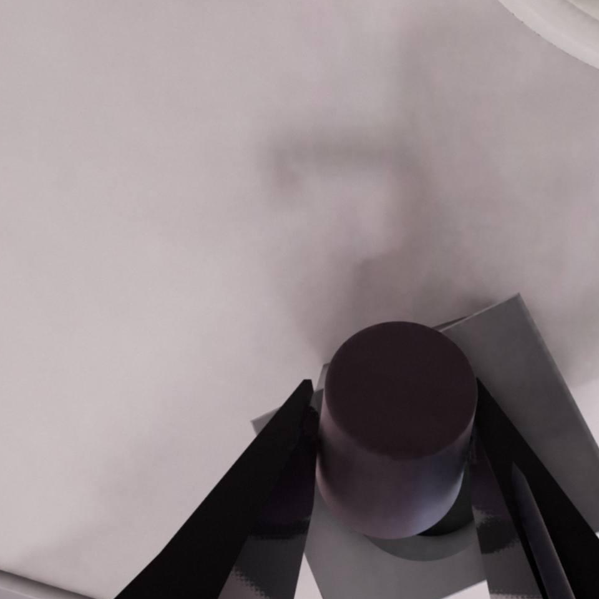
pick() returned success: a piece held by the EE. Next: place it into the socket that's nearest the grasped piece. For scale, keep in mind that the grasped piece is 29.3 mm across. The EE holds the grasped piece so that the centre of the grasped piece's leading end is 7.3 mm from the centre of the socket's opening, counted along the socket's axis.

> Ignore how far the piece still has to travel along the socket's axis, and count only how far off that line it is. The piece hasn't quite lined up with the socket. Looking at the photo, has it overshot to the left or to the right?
It has overshot to the left.
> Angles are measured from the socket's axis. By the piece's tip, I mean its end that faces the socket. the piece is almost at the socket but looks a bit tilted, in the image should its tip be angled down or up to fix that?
its tip should be angled up.
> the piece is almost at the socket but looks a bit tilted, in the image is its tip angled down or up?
its tip is angled down.
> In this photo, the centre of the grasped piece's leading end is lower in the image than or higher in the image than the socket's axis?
Higher
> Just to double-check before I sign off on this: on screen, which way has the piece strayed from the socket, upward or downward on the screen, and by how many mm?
Upward, 4 mm
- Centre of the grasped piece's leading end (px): (389, 461)
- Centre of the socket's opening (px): (419, 478)
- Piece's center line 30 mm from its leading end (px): (399, 398)
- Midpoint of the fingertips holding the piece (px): (391, 400)
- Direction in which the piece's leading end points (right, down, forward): [-0.05, 0.49, 0.87]
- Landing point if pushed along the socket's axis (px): (394, 458)
